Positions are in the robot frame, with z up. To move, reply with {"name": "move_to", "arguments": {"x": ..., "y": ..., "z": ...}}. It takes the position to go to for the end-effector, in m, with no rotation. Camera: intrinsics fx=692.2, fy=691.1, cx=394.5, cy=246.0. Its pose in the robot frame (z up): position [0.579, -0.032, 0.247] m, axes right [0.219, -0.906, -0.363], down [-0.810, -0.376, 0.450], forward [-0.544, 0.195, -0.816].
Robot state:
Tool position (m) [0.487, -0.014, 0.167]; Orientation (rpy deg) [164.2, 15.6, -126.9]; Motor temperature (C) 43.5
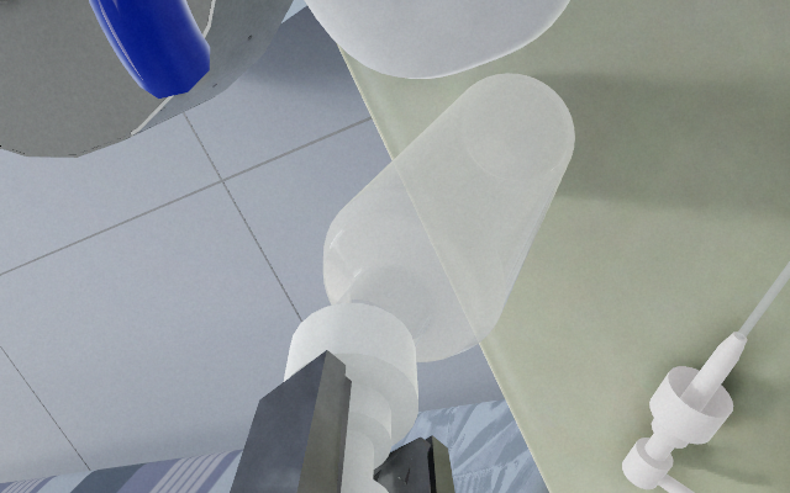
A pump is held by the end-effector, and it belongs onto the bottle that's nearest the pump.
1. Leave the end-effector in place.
{"name": "move_to", "arguments": {"x": 0.487, "y": -0.014, "z": 0.167}}
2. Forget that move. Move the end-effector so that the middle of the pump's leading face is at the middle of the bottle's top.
{"name": "move_to", "arguments": {"x": 0.487, "y": -0.015, "z": 0.148}}
